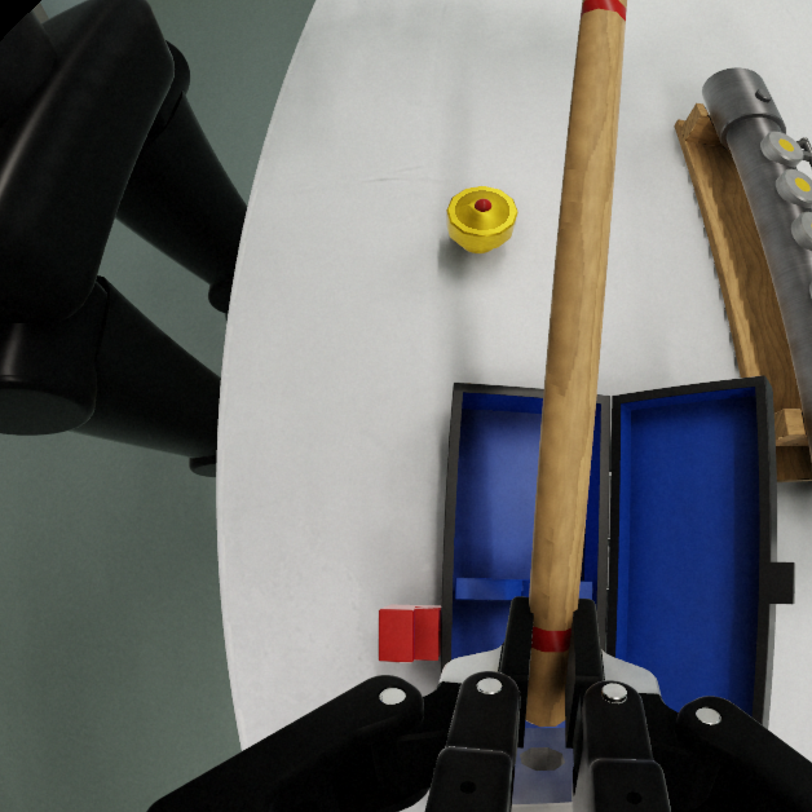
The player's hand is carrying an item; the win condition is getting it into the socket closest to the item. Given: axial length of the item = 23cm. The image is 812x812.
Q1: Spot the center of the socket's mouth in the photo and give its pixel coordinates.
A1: (542, 758)

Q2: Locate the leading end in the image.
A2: (544, 716)

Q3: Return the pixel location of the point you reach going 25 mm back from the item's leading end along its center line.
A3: (550, 635)

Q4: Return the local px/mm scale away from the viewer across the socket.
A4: 1.7

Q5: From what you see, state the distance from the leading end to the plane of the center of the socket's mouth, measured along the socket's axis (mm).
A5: 16.8 mm

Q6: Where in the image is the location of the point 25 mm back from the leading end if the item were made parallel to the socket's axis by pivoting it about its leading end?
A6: (549, 633)

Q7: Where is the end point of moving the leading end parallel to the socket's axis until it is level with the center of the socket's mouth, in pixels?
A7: (541, 766)

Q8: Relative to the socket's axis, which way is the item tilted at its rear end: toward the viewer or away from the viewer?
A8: toward

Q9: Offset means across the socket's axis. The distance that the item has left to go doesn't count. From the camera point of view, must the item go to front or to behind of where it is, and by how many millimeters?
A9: To behind, 4.2 mm

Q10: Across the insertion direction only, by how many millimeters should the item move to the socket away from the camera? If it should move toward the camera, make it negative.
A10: +4.2 mm

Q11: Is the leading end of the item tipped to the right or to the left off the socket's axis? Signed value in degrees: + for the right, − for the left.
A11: -1

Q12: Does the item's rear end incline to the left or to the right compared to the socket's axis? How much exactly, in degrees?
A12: right, 1 deg
